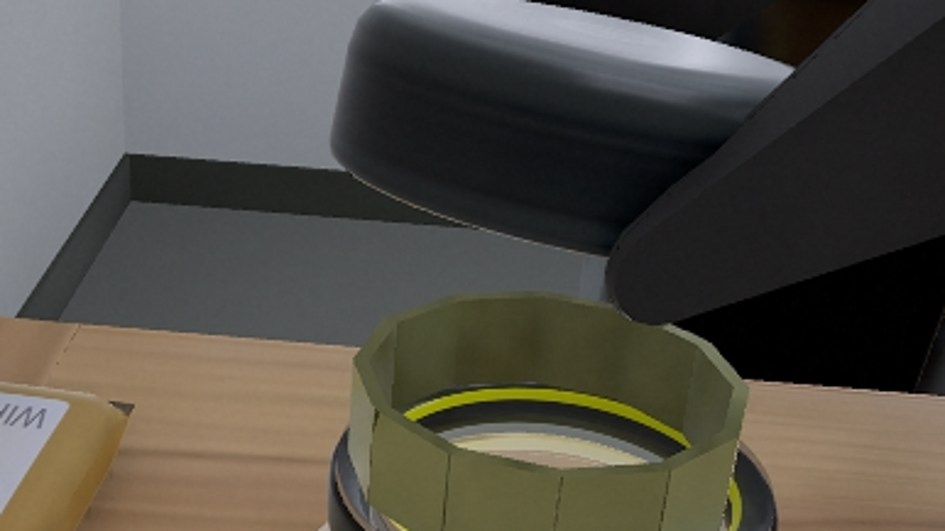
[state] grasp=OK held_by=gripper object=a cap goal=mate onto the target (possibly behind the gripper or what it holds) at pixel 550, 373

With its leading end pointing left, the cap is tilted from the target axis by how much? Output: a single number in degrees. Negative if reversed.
6
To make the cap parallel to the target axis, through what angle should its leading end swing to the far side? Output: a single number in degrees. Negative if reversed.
9
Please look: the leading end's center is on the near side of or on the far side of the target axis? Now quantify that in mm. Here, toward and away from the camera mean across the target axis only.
0 mm
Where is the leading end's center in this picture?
(568, 193)
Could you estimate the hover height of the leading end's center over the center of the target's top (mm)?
17 mm
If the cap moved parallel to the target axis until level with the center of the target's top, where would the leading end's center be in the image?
(546, 373)
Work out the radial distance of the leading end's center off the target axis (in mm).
0 mm
